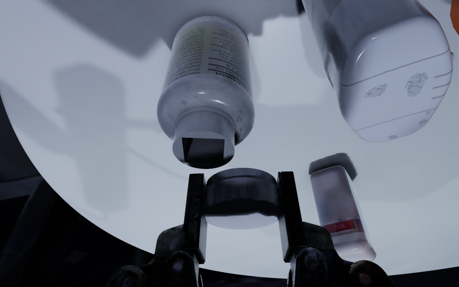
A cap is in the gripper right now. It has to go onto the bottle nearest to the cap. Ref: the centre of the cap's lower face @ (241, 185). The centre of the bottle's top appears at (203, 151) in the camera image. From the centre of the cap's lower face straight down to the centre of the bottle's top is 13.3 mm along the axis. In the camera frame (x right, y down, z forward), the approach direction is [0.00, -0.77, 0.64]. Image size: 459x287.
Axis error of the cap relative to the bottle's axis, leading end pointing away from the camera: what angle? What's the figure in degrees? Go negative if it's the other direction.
-3
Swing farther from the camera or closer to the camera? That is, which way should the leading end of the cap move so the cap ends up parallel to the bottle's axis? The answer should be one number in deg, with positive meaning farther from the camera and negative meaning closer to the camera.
3
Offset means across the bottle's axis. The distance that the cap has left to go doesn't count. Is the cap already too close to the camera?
No
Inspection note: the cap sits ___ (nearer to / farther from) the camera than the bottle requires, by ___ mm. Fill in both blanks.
Farther from, 11.4 mm
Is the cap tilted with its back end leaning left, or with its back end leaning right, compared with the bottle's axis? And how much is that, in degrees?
Right, 1°
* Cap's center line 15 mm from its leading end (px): (242, 213)
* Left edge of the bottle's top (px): (172, 150)
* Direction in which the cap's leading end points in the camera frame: [-0.01, -0.81, 0.59]
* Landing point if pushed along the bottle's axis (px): (240, 165)
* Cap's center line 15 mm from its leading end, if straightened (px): (242, 212)
